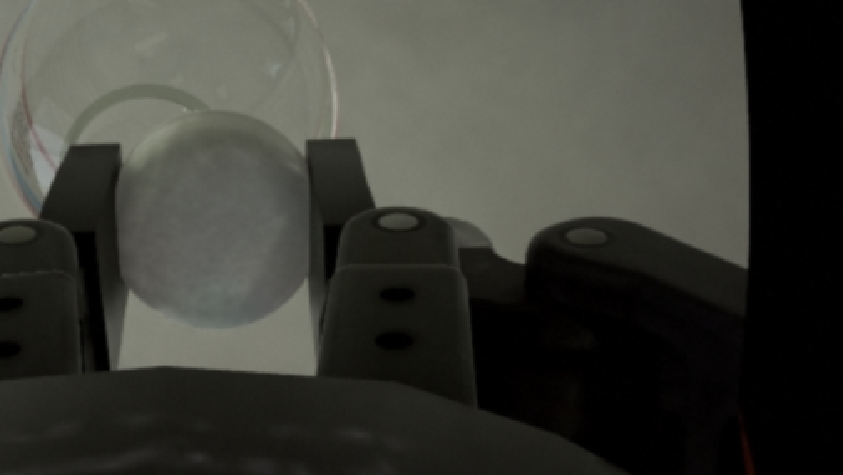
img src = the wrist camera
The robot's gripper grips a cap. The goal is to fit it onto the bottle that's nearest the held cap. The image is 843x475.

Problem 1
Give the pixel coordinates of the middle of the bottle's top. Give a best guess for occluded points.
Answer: (144, 191)
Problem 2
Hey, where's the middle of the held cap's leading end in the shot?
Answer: (215, 209)
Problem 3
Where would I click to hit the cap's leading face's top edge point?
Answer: (215, 108)
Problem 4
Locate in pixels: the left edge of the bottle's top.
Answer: (67, 191)
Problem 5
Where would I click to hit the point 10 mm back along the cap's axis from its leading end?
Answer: (213, 230)
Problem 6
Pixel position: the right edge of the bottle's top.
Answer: (221, 191)
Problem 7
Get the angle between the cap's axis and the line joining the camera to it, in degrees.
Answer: 16
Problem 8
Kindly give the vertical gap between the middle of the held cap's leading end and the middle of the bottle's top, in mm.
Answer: 12
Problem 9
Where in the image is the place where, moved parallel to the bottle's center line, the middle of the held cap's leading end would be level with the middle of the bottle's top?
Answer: (217, 187)
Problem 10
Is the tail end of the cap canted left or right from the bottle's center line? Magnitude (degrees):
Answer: 0 deg
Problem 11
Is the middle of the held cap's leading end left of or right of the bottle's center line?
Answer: right
